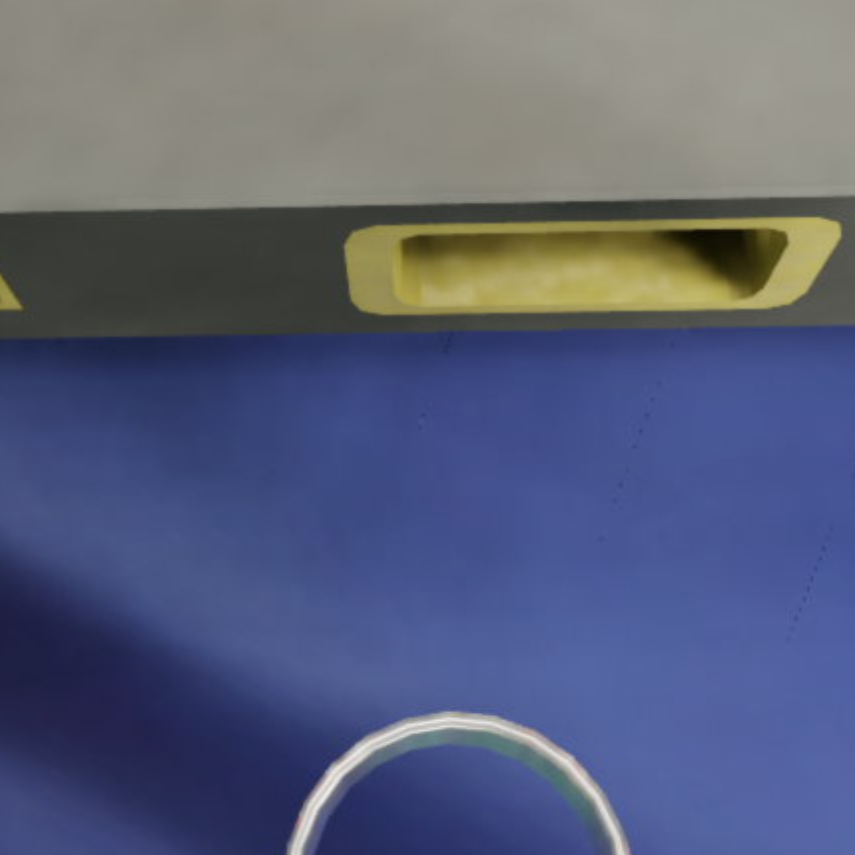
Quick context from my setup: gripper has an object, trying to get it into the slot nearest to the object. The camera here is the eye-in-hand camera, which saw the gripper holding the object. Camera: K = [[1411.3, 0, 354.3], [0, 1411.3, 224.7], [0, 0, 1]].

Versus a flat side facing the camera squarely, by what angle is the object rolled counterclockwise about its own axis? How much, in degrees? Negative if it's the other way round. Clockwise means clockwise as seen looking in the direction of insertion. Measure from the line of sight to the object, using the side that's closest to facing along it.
-2
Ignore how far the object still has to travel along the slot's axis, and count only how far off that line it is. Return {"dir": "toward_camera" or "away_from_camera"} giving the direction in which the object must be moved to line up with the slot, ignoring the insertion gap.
{"dir": "away_from_camera"}
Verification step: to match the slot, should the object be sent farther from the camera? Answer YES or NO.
YES
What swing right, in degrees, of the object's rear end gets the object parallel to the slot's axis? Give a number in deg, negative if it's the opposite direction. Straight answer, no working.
-1
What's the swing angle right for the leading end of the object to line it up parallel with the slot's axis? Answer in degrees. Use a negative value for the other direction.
1
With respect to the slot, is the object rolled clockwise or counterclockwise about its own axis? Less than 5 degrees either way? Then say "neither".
neither
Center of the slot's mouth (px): (583, 269)
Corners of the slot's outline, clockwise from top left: (391, 235), (797, 227), (756, 301), (395, 306)
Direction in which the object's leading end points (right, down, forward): [-0.02, -0.90, 0.44]
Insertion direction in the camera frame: [0.00, -0.90, 0.43]
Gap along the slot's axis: 29.9 mm
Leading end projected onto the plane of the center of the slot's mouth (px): (435, 254)
